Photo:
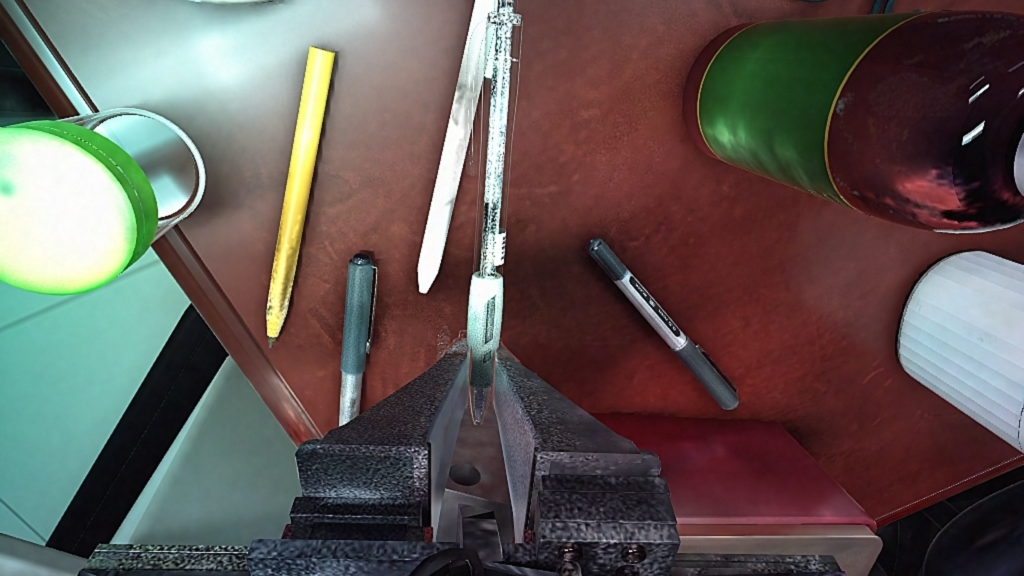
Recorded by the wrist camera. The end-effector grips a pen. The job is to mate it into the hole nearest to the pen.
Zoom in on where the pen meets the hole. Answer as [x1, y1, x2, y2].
[360, 290, 590, 520]
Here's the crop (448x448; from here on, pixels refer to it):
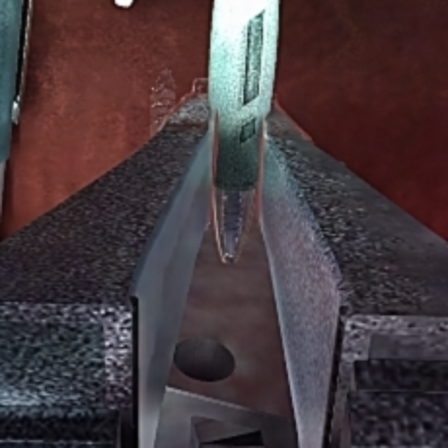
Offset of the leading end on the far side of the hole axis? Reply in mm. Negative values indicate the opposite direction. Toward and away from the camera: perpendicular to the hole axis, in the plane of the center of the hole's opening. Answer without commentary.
+2.6
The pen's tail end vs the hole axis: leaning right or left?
left
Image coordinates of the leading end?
(229, 260)
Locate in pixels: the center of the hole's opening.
(203, 359)
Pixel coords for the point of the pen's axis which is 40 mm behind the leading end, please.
(242, 59)
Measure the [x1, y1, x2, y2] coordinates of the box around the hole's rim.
[171, 337, 235, 381]
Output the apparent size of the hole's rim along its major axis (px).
64 px
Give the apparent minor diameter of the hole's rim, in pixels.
42 px
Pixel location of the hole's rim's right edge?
(235, 367)
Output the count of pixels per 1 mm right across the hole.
5.4
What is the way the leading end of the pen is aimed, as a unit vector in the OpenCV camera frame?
[-0.08, 0.94, 0.34]
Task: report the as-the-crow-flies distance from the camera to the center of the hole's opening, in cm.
22.3 cm
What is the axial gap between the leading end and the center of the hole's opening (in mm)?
20.5 mm
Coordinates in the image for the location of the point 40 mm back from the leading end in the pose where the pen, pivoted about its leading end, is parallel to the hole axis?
(278, 65)
